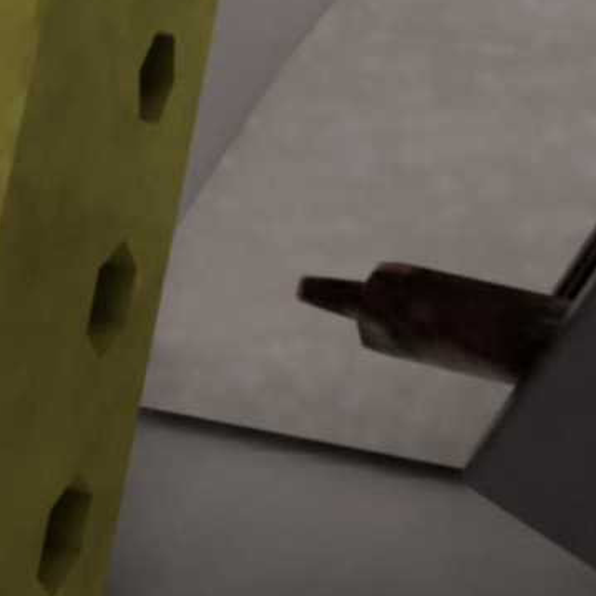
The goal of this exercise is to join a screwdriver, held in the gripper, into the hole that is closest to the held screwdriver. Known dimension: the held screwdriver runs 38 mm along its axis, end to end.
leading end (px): (300, 287)
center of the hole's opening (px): (112, 299)
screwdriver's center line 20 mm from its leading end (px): (507, 334)
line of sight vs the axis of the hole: 70.2 degrees
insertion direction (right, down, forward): [-0.98, -0.13, 0.17]
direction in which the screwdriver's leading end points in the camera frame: [-0.96, -0.15, 0.25]
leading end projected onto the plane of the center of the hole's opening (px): (131, 257)
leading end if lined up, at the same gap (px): (285, 331)
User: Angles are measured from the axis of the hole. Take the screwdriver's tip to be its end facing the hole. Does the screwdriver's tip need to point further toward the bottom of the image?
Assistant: Yes
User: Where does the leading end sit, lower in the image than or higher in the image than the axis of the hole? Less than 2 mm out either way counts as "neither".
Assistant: higher
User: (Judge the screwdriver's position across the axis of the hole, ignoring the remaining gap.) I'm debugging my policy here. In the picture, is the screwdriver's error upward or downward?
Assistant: Upward
